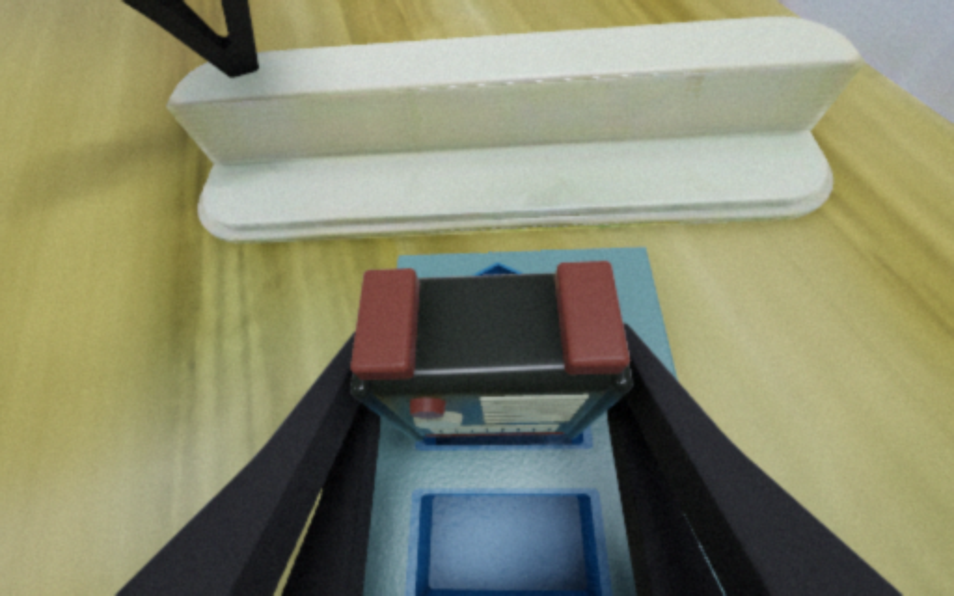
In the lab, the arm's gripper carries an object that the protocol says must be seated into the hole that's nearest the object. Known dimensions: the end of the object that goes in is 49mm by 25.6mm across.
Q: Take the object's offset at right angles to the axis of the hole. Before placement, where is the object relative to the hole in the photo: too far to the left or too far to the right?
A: It's too far to the left.
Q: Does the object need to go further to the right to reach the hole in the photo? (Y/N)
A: Y
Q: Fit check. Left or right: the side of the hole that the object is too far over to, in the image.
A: Left
